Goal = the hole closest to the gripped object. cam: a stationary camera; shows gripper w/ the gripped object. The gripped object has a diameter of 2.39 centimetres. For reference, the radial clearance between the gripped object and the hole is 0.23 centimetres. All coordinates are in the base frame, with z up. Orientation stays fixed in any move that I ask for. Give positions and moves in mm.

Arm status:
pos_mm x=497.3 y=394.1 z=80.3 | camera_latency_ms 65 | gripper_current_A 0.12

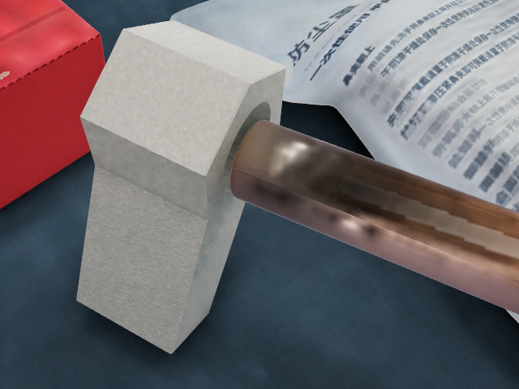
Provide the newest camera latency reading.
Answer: 65 ms
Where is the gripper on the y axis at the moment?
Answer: 394.1 mm
